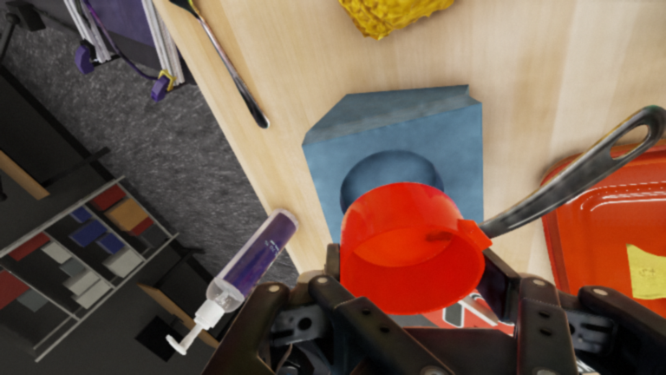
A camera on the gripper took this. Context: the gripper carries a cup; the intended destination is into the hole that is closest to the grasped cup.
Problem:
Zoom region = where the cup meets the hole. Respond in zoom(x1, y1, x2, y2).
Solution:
zoom(290, 50, 540, 300)
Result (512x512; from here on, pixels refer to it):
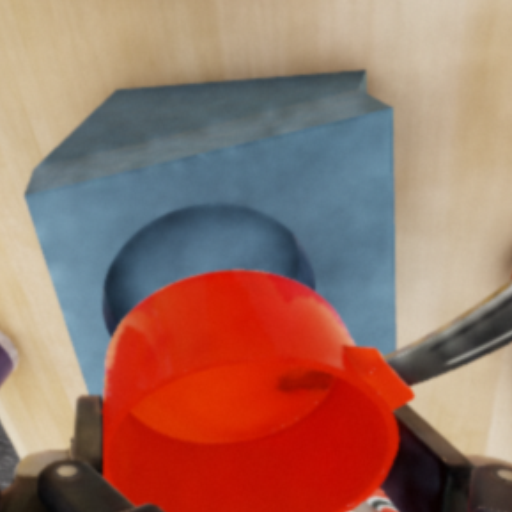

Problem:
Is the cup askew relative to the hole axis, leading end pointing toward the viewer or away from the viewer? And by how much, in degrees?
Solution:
toward, 7 deg

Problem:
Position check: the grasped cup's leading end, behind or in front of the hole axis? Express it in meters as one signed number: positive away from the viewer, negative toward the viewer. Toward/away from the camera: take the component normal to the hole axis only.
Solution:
-0.0010

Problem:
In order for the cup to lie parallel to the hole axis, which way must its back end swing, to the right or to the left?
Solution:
right
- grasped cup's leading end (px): (223, 363)
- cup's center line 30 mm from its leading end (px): (240, 445)
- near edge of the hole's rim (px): (180, 208)
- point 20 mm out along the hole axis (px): (216, 334)
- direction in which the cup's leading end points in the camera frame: [0.04, -0.59, 0.81]
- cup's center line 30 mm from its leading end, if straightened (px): (243, 434)
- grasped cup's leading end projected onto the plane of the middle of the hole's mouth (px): (205, 300)
